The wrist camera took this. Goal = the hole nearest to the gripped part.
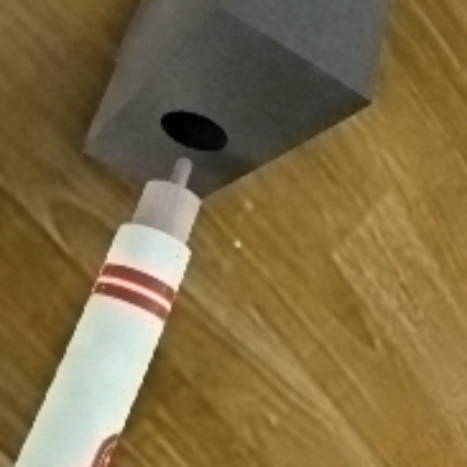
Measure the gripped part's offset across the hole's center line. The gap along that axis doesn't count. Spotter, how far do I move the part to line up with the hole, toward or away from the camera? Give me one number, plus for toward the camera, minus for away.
+3.1 mm

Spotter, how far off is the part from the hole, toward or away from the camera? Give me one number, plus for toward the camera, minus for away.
-3.1 mm

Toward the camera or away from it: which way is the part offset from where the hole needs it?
Away

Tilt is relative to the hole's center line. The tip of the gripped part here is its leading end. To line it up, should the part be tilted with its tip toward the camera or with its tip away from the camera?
Tilt it 3° with its tip away from the camera.

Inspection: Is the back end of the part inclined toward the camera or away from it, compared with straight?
The back end is inclined 3° away from the camera.
